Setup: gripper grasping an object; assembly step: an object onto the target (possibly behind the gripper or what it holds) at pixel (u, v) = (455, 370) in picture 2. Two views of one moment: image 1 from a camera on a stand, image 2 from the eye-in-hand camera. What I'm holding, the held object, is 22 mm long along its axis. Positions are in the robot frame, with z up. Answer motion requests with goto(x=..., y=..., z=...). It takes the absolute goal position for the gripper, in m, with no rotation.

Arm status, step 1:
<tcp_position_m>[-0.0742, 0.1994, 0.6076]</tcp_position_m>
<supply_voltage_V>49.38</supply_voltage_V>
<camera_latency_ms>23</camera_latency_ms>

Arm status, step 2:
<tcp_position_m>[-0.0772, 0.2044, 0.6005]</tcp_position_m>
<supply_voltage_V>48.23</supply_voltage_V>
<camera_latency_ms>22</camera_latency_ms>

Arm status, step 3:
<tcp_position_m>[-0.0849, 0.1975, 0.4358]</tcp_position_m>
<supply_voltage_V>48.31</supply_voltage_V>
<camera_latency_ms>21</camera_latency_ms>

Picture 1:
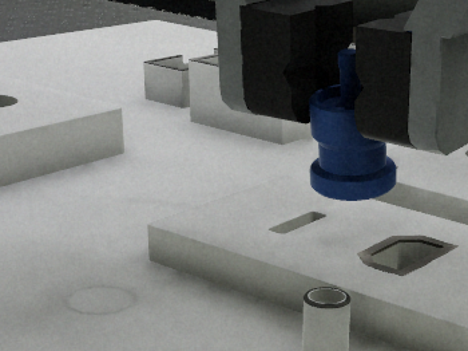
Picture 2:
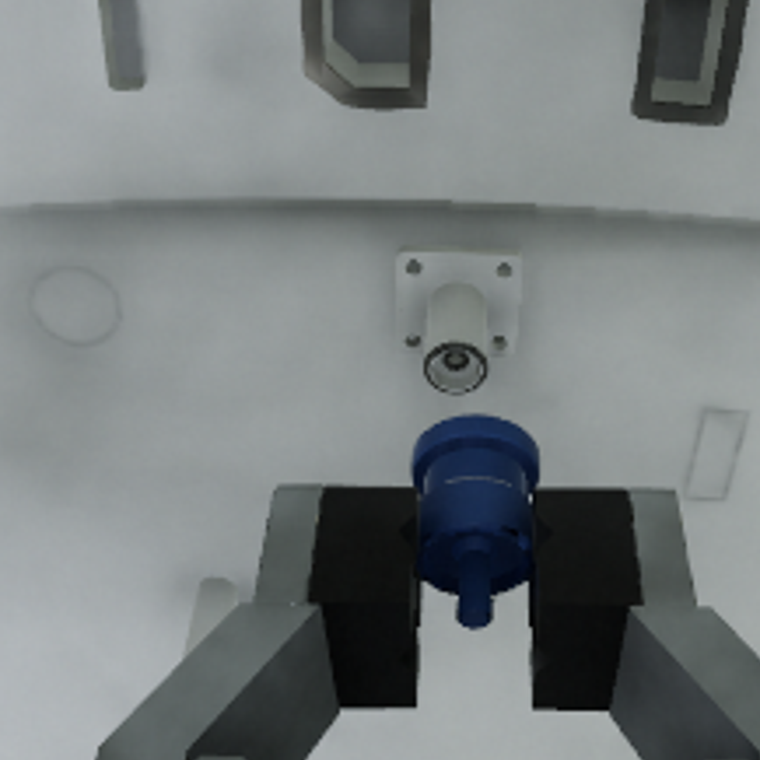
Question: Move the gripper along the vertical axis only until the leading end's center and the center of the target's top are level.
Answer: goto(x=-0.0849, y=0.1975, z=0.4156)
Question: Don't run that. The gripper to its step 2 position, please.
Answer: goto(x=-0.0772, y=0.2044, z=0.6005)
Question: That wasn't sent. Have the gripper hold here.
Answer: goto(x=-0.0849, y=0.1975, z=0.4358)
